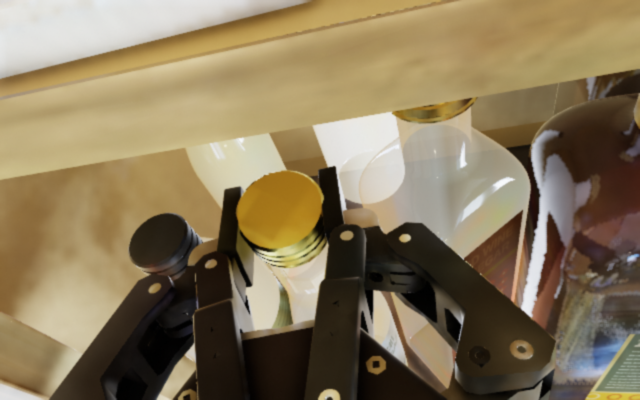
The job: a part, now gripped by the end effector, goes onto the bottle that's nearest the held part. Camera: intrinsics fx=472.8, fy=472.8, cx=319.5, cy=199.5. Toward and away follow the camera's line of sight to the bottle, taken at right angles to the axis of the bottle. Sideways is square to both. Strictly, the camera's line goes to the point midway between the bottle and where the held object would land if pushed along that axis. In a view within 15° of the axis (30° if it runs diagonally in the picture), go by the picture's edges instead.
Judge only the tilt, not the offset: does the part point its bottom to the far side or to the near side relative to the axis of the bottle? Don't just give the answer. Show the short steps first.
Bottom at [290, 228]
10 mm back along its center line: [284, 217]
If it were straight, that would be at [282, 214]
The difference has a component of 3.3 px to the near side
At about 1.99 px/mm, that's 3.3 / 1.99 = 1.7 mm
Its back end leans asin(1.7 / 10) = 10° that way, so its bottom points to the far side
=> Far side

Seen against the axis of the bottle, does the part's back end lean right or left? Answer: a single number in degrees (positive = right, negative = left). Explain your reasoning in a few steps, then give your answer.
Bottom at [290, 228]
10 mm back along its center line: [284, 217]
If it were straight, that would be at [282, 214]
The difference has a component of 0.0 px left
At about 2.6 px/mm, that's 0.0 / 2.6 = 0.0 mm
Its back end leans asin(0.0 / 10) = 0° that way
=> 0

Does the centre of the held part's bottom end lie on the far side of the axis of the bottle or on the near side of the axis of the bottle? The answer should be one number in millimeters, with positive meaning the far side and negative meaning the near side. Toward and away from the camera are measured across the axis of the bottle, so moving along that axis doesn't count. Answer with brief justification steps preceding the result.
Bottom at [290, 228], bottle at [304, 252]
Gap along the axis ≈ 22.6 mm
Pushed straight on, it lands at [305, 255]
Its miss has a component of 3.8 px to the near side
Scale that way ≈ 1.87 px/mm
Offset = 3.8 / 1.87 = 2.0 mm
=> -2.0

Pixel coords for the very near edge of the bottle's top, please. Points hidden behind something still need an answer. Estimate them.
[319, 279]

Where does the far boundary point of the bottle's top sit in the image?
[290, 227]

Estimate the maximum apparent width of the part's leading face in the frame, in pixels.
85 px

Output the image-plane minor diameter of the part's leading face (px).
74 px

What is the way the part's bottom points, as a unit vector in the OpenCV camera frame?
[0.18, 0.47, 0.87]

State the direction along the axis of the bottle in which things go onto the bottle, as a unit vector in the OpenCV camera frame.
[0.25, 0.58, 0.77]

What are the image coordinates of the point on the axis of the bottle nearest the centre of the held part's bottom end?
[288, 224]
